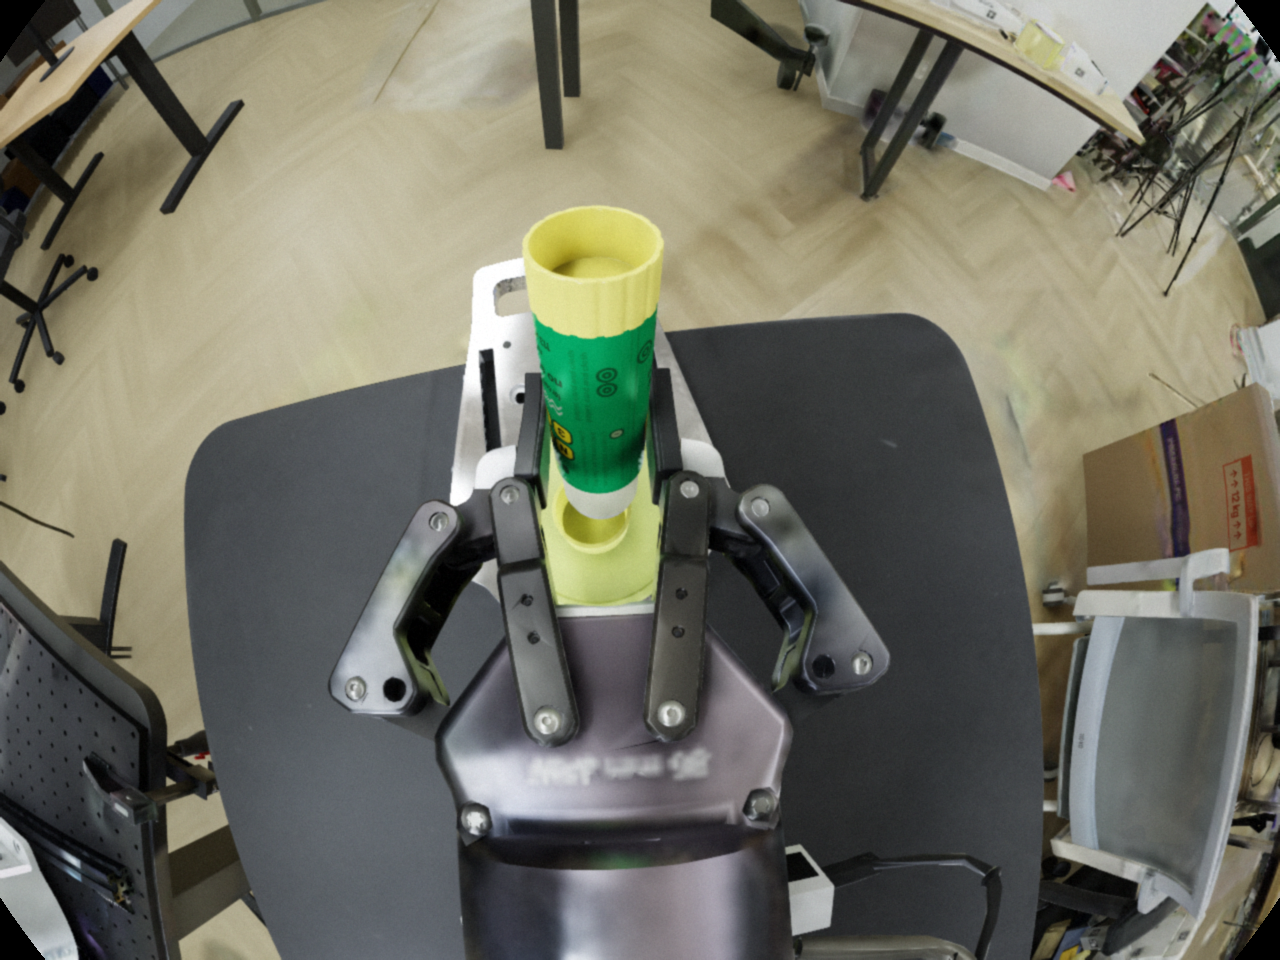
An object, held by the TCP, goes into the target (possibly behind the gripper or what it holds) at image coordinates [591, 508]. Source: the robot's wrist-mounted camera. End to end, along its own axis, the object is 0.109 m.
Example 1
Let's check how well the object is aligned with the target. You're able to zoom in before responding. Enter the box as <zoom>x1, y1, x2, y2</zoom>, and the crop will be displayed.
<zoom>460, 310, 760, 610</zoom>
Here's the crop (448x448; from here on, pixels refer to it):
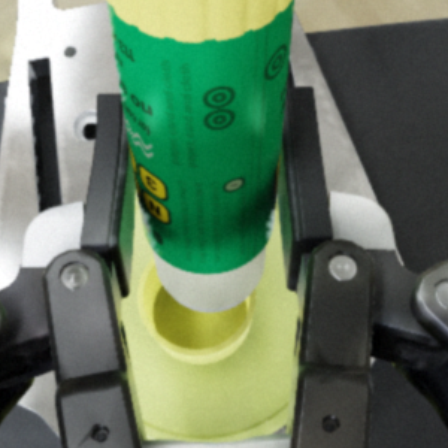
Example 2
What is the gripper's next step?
Tilt the object's back end 17.2 degrees down in the image, pivoting on its bottom. Move the object 3.7 mm left and 5.8 mm down in the image. Then guide it straight in.
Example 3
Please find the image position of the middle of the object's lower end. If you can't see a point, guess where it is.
[210, 269]
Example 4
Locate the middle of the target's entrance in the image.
[196, 296]
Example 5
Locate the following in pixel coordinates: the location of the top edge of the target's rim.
[197, 244]
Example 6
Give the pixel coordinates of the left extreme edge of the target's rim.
[143, 295]
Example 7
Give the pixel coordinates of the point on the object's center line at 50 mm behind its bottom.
[205, 147]
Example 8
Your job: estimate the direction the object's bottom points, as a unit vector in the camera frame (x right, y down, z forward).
[-0.04, 0.50, 0.86]
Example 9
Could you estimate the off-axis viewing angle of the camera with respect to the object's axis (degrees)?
28.9 degrees
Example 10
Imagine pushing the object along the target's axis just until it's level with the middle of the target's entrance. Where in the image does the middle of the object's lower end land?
[211, 274]
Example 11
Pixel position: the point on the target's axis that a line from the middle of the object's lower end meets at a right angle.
[195, 292]
